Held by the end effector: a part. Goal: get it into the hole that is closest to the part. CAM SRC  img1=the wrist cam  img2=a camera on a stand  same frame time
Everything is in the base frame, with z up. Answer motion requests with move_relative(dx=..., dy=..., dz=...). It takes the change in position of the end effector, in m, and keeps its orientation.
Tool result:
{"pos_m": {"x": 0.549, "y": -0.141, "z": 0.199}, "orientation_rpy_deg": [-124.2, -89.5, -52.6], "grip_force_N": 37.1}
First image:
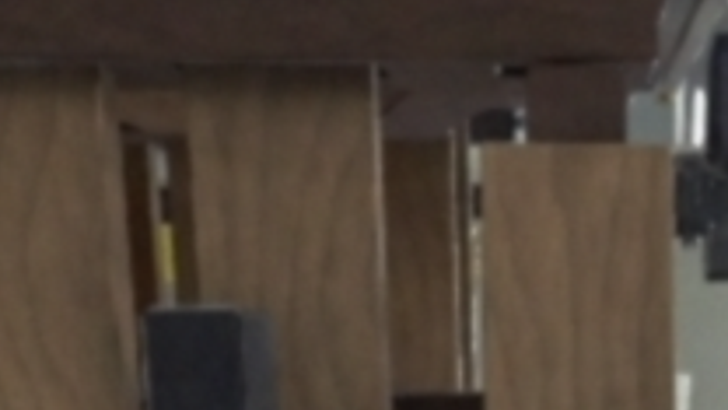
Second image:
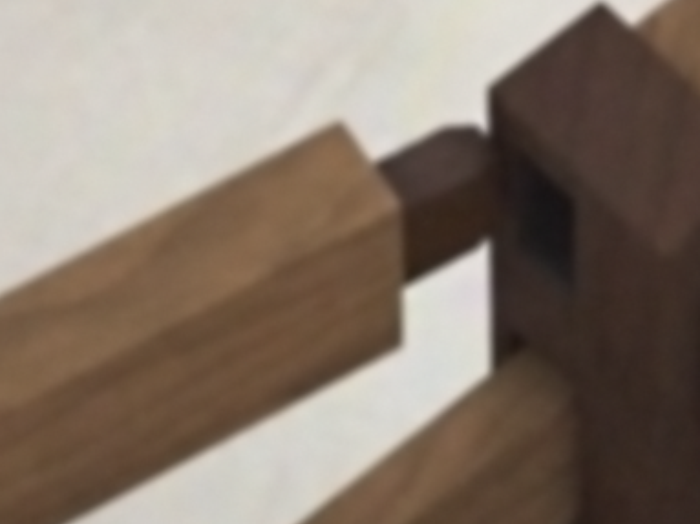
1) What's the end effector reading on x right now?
0.549 m
